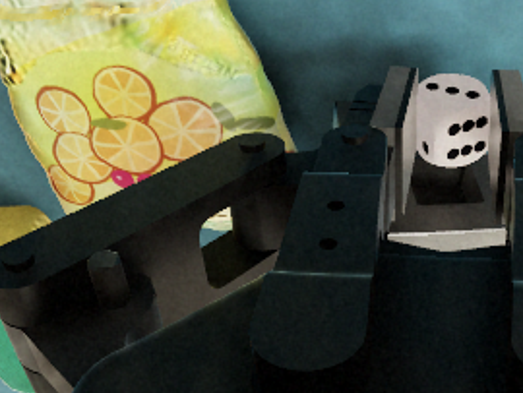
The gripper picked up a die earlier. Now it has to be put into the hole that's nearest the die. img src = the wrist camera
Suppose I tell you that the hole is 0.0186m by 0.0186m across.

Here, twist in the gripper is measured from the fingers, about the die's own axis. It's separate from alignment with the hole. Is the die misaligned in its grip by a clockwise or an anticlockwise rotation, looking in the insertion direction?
Anticlockwise
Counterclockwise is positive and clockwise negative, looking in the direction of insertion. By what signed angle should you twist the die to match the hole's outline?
-13°
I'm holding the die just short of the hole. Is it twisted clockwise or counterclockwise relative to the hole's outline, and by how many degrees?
Counterclockwise, 13 degrees.
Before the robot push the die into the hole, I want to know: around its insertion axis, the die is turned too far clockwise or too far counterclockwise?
Too far counterclockwise
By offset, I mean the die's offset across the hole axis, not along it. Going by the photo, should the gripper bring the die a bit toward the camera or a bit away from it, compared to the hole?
A bit toward the camera, 2.3 mm.
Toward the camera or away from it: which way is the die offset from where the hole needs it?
Away
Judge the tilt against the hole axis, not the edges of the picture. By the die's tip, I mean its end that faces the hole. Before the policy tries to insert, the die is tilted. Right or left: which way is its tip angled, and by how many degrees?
Right, 8 degrees
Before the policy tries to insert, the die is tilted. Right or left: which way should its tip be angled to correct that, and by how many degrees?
Left, 8 degrees
